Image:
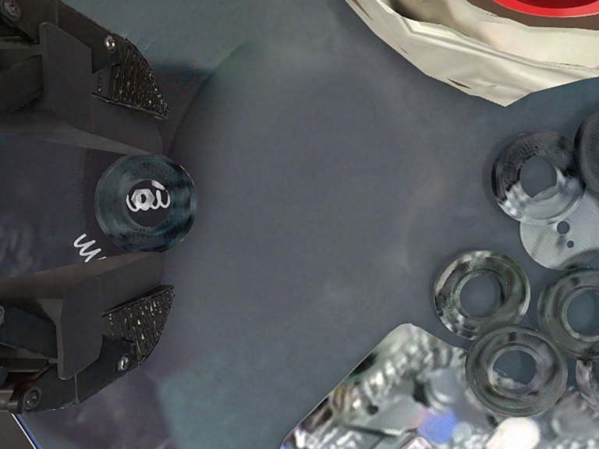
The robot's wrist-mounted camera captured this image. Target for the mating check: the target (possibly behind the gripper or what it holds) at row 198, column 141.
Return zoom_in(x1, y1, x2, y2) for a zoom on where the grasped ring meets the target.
zoom_in(100, 100, 270, 270)
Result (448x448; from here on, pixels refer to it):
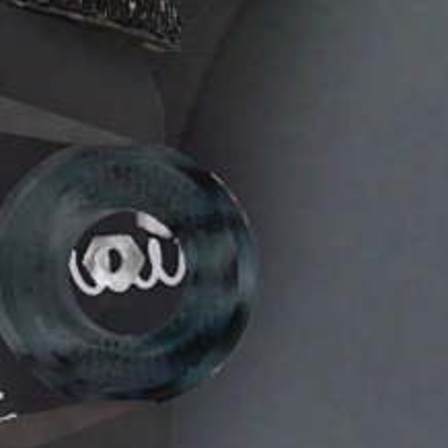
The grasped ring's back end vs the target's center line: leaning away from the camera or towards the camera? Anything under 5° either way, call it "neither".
neither
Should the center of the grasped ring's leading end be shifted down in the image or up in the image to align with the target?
Up
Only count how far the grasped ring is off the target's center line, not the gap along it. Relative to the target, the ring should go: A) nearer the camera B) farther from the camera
B
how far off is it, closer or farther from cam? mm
closer, 5.4 mm
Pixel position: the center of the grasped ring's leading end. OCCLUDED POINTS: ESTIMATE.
(132,273)
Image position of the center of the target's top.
(108,259)
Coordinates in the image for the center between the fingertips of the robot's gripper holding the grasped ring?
(157,273)
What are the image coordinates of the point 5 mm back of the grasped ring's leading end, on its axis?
(121,273)
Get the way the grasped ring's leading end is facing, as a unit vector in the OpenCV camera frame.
[0.00, -0.04, 1.00]
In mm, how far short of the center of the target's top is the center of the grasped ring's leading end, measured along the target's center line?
2.7 mm
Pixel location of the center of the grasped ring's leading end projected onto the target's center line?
(102,258)
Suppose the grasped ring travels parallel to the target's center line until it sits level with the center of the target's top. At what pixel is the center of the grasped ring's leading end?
(137,273)
